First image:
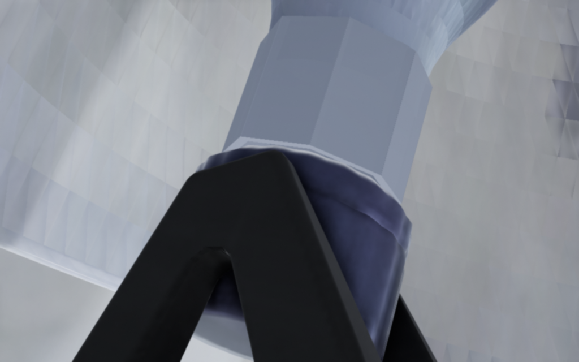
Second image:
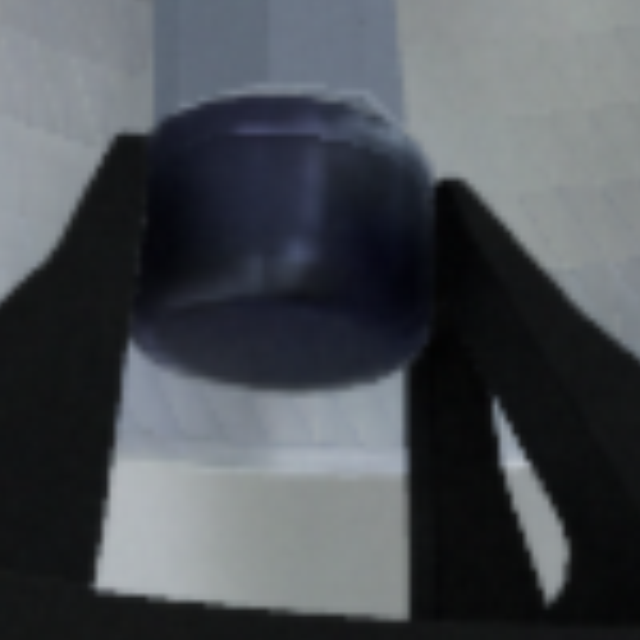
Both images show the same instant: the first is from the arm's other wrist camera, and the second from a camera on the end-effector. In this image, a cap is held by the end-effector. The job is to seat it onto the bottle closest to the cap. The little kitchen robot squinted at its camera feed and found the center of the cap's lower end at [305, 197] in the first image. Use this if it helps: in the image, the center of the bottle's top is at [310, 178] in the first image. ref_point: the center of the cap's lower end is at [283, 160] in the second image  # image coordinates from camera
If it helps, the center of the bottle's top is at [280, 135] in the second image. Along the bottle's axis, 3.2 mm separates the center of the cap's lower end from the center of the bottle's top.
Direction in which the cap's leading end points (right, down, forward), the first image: [0.28, -0.86, 0.42]
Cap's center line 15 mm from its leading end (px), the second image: [276, 275]
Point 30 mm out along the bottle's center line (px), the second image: [295, 380]
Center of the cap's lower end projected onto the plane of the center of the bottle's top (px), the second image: [282, 135]
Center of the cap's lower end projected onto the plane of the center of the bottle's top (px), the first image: [311, 178]
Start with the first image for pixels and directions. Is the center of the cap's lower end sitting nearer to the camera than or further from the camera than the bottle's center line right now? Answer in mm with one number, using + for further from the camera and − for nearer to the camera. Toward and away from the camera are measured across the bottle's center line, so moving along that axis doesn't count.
0
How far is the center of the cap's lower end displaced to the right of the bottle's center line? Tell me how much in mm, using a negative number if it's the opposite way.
0
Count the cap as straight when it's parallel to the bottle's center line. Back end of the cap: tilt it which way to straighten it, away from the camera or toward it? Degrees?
Away from the camera, 9°
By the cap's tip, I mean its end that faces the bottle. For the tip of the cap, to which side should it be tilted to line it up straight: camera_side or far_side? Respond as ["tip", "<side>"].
["tip", "camera_side"]
